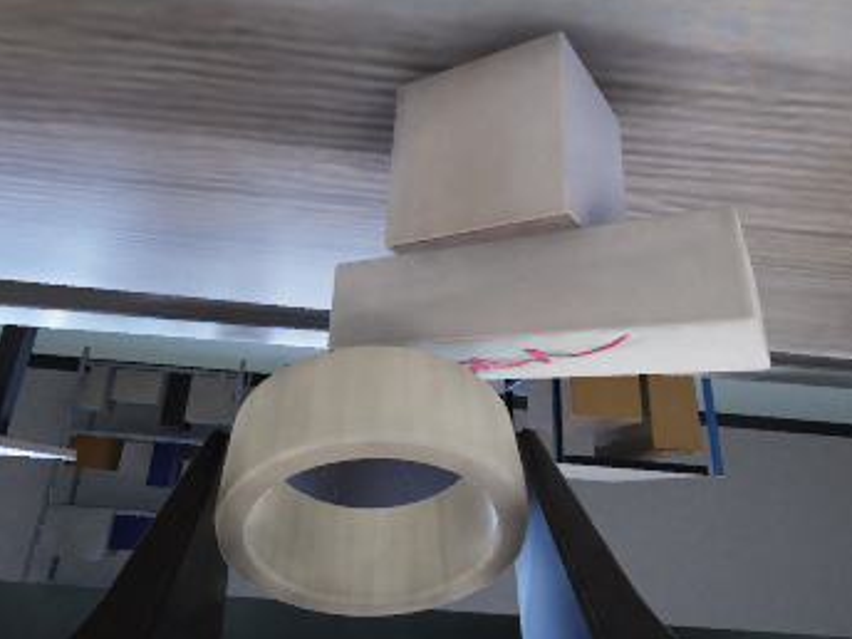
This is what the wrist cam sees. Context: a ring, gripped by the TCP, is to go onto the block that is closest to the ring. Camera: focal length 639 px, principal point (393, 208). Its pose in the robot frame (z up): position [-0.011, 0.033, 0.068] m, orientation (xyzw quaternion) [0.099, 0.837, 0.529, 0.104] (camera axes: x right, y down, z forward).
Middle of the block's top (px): (538, 360)
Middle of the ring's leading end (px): (373, 445)
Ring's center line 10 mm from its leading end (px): (373, 506)
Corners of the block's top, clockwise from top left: (323, 350), (757, 320), (774, 371), (412, 383)
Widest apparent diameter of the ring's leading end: 279 px
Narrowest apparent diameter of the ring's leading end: 179 px
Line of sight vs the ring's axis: 53°
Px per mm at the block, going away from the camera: 1.6
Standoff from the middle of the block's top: 13.4 mm
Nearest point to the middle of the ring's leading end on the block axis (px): (541, 454)
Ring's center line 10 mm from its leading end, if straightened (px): (367, 517)
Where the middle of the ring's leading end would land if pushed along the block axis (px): (380, 356)
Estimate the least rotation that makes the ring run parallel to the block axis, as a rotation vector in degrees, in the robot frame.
[-30, 14, 0]
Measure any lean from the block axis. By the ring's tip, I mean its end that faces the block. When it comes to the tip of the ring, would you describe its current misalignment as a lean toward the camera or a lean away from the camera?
Away
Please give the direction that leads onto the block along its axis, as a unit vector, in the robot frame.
[0.00, 0.00, -1.00]
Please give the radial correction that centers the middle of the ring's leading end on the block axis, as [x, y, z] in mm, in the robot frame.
[-24.8, 1.7, 0.0]
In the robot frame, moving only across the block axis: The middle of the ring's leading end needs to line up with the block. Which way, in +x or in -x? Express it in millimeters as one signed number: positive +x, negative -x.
-24.8
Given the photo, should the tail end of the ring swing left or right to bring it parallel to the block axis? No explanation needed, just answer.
Left
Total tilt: 33°
